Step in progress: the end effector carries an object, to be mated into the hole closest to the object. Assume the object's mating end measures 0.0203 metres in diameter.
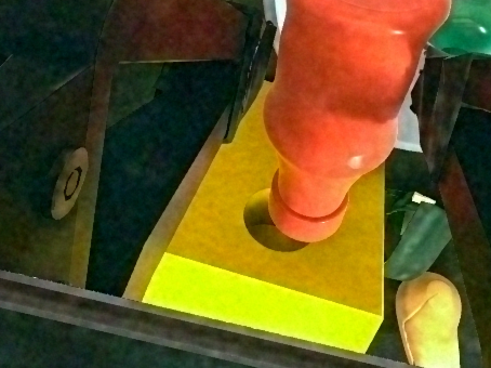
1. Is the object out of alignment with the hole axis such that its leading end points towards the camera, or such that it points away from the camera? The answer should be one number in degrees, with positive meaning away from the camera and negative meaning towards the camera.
7.5
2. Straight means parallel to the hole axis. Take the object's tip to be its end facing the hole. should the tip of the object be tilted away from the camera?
no
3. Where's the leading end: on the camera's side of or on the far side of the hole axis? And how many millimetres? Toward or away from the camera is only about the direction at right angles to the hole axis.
11.5 mm to the camera's side
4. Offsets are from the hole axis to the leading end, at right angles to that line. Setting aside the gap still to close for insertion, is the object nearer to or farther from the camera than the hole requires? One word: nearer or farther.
nearer
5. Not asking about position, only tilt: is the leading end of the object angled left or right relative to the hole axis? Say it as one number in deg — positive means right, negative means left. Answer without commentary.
3.1
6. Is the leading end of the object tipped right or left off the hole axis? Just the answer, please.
Right
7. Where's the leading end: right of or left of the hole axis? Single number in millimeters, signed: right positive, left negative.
5.7
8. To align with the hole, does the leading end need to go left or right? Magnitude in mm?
5.7 mm left
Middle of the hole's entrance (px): [280, 218]
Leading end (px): [305, 208]
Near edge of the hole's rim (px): [269, 248]
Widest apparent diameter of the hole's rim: 76 px
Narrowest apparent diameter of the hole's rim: 61 px
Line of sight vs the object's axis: 34.8°
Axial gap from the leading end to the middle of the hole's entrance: 20.1 mm
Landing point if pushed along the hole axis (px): [288, 255]
